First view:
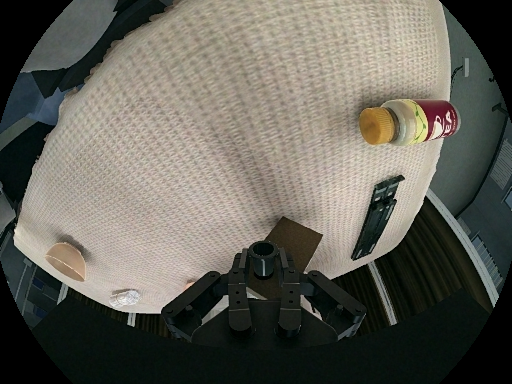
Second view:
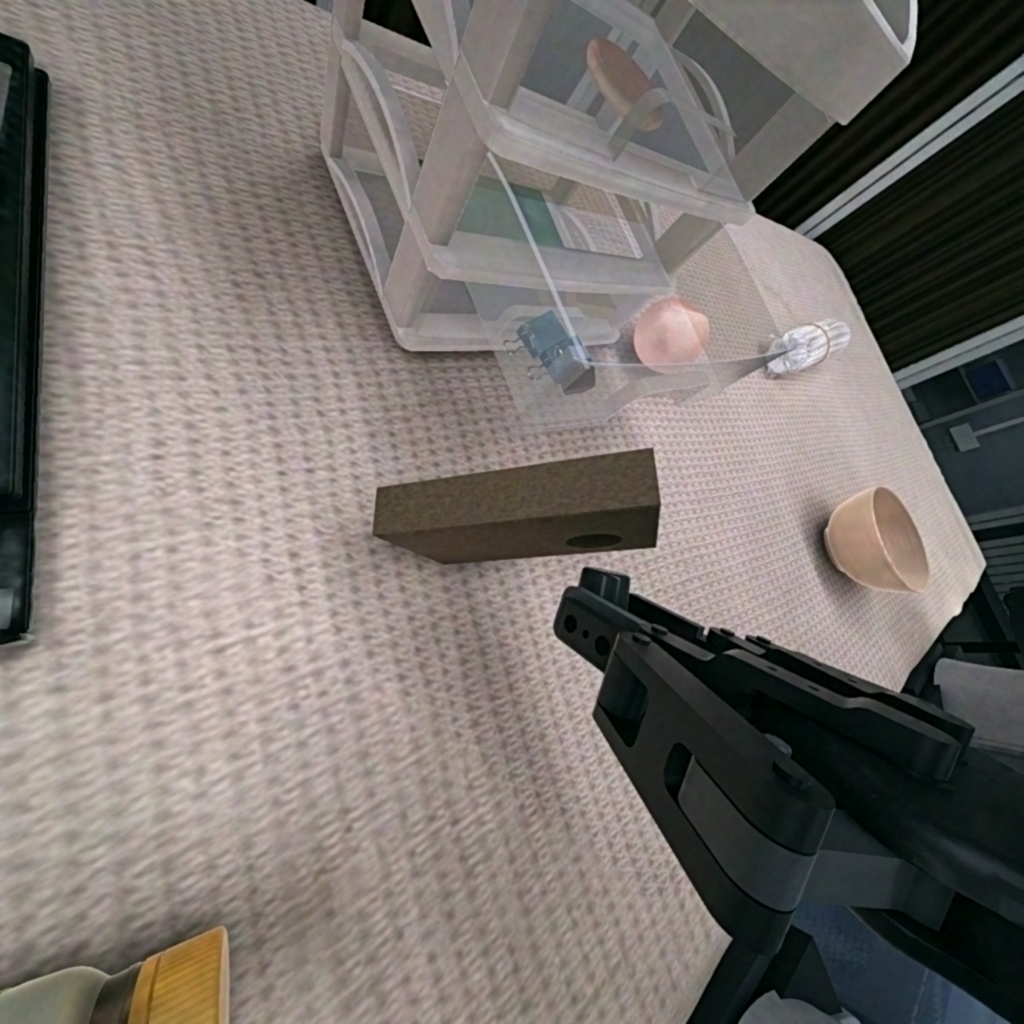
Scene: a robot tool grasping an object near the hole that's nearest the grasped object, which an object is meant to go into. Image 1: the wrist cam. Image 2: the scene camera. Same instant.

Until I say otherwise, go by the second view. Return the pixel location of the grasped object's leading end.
x=606, y=570

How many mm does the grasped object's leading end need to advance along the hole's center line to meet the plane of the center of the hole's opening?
14.2 mm

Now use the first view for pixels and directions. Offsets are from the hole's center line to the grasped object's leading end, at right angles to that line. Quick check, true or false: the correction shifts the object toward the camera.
False

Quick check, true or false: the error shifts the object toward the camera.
True

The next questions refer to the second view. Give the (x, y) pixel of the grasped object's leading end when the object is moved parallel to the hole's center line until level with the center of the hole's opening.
x=603, y=538

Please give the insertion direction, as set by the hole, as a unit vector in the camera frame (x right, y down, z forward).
[-0.01, -0.95, 0.32]

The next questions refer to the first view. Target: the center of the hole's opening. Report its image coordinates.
x=263, y=270

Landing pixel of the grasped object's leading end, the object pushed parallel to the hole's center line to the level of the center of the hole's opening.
x=263, y=274

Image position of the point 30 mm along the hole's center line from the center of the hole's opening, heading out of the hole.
x=263, y=258

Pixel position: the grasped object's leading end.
x=263, y=270

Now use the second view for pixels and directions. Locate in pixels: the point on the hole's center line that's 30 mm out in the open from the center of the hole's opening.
x=599, y=609

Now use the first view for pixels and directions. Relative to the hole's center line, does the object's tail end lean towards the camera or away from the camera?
away

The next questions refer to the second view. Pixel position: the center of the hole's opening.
x=593, y=541

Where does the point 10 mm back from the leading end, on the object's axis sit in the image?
x=602, y=593

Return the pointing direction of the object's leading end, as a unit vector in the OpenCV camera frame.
[0.19, -0.98, 0.03]

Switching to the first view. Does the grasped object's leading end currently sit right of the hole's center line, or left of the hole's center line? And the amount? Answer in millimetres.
0.4 mm right

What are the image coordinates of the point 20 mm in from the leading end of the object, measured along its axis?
x=263, y=256
